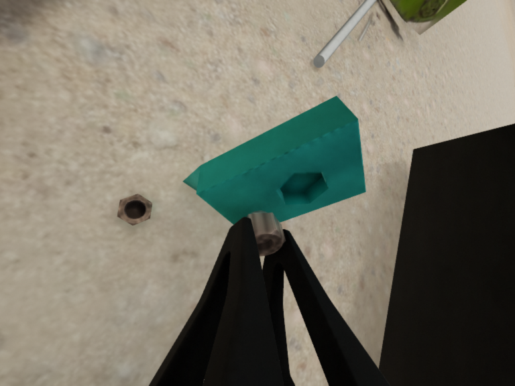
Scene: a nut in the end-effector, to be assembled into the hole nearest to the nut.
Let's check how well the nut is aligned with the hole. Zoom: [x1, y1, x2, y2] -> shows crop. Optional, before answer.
[160, 120, 380, 340]
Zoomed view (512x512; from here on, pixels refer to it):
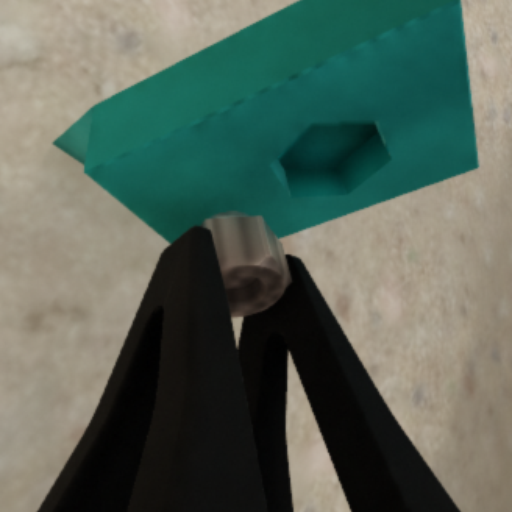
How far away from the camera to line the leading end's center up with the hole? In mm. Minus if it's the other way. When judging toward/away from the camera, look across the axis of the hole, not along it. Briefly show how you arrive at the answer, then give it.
Leading end at (228, 231), hole at (331, 162)
Gap along the axis ≈ 10.6 mm
Pushed straight in, it lands at (223, 193)
Its miss has a component of 6.8 px further from the camera
Scale that way ≈ 2.78 px/mm
Offset = 6.8 / 2.78 = 2.4 mm
Final answer: -2.4
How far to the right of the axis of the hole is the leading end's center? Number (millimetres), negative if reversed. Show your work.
Leading end at (228, 231), hole at (331, 162)
Gap along the axis ≈ 10.6 mm
Pushed straight in, it lands at (223, 193)
Its miss has a component of 111.6 px to the left
Scale that way ≈ 4.38 px/mm
Offset = 111.6 / 4.38 = 25.5 mm
Final answer: -25.5
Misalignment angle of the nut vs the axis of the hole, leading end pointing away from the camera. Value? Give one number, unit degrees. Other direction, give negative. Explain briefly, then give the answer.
Leading end at (228, 231)
10 mm back along its center line: (234, 269)
If it were straight, that would be at (233, 271)
The difference has a component of 2.1 px nearer to the camera
At about 2.53 px/mm, that's 2.1 / 2.53 = 0.8 mm
Its back end leans asin(0.8 / 10) = 5° that way, so its leading end points further from the camera
Final answer: 5
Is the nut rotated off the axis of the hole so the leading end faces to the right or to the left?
left
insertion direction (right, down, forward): [-0.10, -0.74, 0.67]
